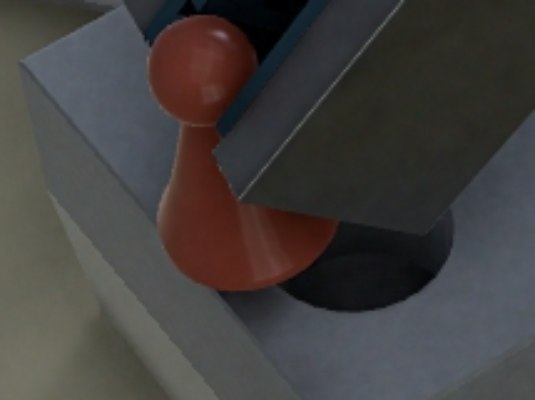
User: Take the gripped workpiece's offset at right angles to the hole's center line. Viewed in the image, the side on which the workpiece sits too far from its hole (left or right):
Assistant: Left

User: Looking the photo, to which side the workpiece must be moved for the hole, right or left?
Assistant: Right

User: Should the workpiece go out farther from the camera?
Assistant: Yes

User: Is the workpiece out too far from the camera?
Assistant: No

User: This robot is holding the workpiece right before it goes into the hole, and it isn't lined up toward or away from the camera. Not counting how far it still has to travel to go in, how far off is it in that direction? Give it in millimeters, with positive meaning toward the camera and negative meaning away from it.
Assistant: +1 mm

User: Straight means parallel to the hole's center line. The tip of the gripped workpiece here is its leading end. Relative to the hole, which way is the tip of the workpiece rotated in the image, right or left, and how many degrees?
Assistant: Right, 6 degrees

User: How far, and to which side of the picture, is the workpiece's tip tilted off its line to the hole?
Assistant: 6° to the right

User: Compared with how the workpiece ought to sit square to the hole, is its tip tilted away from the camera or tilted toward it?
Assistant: Toward it

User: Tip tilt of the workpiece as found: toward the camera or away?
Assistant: As found, the tip is tilted 2° toward the camera.

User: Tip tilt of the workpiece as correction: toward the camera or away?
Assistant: As correction, the tip should be tilted 2° away from the camera.
